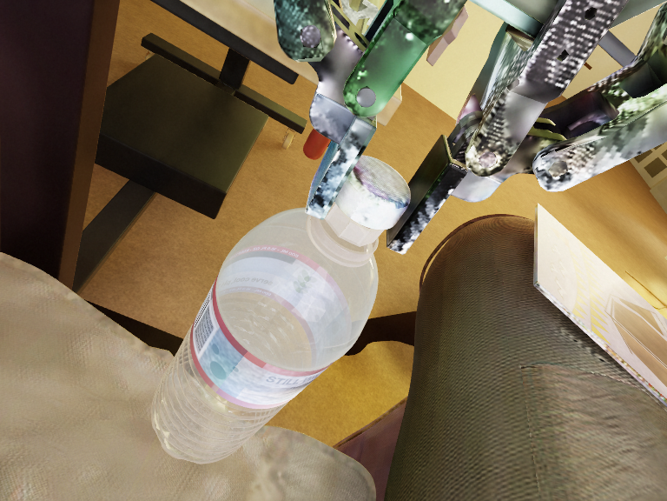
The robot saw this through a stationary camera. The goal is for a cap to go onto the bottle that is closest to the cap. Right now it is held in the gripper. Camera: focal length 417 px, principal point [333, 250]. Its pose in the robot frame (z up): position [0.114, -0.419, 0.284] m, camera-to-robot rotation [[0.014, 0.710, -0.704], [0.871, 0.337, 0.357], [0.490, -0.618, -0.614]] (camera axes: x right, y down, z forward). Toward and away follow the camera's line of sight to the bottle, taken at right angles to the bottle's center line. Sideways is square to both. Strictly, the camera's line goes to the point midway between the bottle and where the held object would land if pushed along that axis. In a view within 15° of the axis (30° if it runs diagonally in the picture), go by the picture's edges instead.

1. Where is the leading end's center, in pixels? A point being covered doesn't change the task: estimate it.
[364, 201]
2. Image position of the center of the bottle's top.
[361, 209]
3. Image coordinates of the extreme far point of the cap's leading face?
[376, 186]
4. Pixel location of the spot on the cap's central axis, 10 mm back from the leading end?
[378, 180]
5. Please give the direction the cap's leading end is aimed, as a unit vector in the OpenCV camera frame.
[-0.42, 0.64, 0.64]
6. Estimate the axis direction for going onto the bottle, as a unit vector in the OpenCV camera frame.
[-0.49, 0.62, 0.61]
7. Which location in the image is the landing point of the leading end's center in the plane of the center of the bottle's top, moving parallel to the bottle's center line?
[361, 205]
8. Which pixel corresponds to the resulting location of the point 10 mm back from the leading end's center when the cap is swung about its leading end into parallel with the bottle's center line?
[380, 181]
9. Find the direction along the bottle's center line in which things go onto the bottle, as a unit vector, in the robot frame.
[0.00, 0.00, -1.00]
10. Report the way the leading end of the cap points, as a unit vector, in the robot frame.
[-0.01, 0.08, -1.00]
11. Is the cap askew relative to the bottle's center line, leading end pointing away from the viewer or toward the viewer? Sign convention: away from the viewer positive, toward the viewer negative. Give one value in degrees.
2
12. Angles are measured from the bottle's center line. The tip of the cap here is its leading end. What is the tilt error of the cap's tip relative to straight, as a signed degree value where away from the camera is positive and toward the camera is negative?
+2°
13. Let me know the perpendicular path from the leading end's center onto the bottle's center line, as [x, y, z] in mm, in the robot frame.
[2.6, -0.5, 0.0]
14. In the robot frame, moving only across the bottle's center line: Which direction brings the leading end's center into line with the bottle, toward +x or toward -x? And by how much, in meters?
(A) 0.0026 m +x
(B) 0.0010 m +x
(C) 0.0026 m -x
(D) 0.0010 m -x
A
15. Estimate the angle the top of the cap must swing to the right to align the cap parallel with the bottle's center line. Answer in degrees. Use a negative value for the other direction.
4
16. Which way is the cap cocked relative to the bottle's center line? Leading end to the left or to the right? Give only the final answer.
right
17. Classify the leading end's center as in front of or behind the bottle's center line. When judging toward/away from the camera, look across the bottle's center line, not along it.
behind
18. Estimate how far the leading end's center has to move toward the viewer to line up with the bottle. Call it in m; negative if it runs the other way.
0.0025
